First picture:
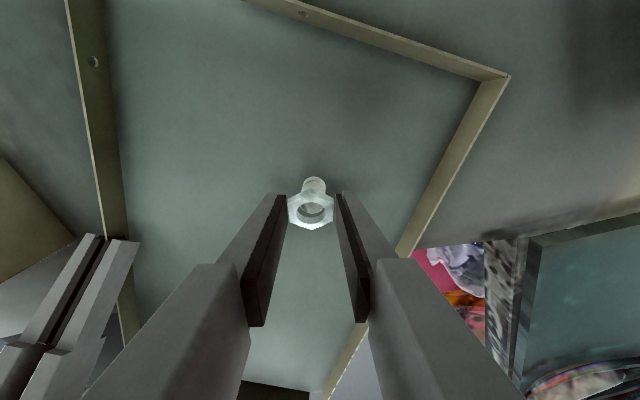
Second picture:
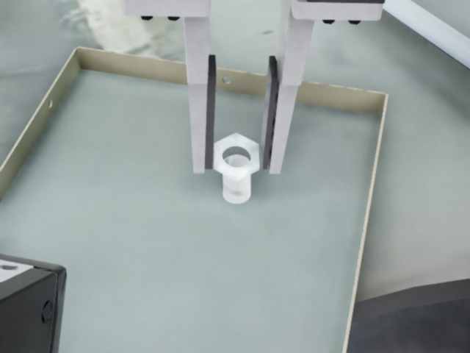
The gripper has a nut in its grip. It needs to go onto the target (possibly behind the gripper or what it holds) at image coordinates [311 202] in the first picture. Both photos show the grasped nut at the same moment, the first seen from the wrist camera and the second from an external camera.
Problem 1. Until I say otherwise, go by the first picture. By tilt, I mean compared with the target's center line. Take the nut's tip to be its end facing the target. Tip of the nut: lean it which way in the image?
Right
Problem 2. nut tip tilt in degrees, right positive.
-6.5
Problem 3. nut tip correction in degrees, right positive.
6.5
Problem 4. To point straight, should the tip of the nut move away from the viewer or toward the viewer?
away
